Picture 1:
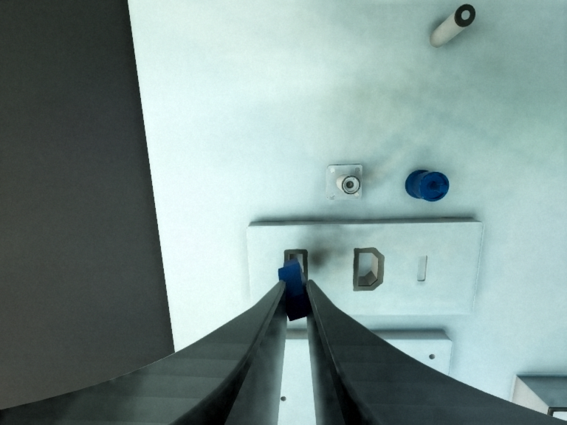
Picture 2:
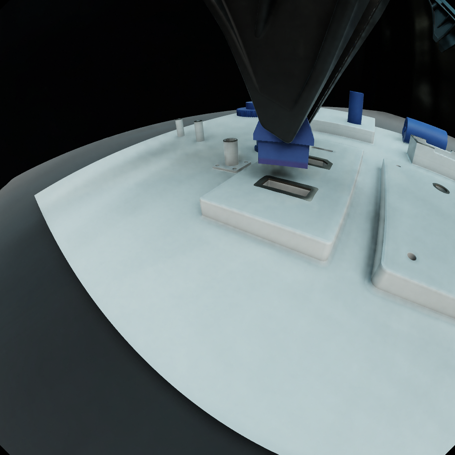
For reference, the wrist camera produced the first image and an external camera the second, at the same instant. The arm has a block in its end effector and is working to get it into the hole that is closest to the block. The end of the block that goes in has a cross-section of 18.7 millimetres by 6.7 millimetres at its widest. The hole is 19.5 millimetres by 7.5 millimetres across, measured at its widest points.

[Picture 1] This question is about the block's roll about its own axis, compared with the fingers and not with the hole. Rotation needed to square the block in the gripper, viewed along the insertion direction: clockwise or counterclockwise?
Clockwise
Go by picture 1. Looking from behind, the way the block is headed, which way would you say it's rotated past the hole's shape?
Counterclockwise.
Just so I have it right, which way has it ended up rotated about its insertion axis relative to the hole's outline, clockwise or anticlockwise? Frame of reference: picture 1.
Anticlockwise
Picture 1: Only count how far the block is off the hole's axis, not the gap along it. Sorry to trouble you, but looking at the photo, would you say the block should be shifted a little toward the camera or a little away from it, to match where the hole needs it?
away
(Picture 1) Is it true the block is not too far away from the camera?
Yes
